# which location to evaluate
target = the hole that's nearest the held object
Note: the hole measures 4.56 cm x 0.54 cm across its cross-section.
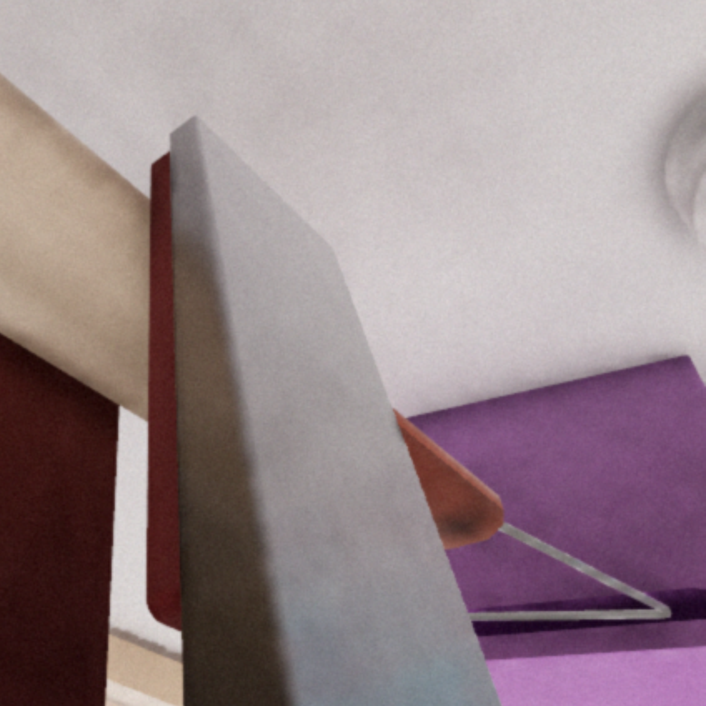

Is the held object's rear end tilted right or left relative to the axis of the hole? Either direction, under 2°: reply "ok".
left
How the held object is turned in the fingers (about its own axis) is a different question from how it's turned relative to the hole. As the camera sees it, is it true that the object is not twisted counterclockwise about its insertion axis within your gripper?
Yes
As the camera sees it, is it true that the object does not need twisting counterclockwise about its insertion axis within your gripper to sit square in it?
No
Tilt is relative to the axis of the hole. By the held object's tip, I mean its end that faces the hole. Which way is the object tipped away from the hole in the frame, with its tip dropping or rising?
rising
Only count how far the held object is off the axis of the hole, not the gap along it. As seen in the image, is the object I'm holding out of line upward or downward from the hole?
downward
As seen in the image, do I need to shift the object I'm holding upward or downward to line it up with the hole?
upward
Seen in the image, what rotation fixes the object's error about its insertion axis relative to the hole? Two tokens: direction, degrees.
anticlockwise 6.6
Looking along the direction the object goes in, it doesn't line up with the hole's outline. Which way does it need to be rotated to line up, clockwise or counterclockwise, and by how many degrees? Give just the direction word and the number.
counterclockwise 6.6
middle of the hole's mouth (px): (579, 613)
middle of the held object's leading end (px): (547, 616)
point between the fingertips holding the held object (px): (134, 282)
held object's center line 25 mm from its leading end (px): (486, 574)
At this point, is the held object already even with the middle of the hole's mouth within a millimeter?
no
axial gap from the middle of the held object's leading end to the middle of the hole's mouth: 8.2 mm
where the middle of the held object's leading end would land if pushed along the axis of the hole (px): (560, 636)
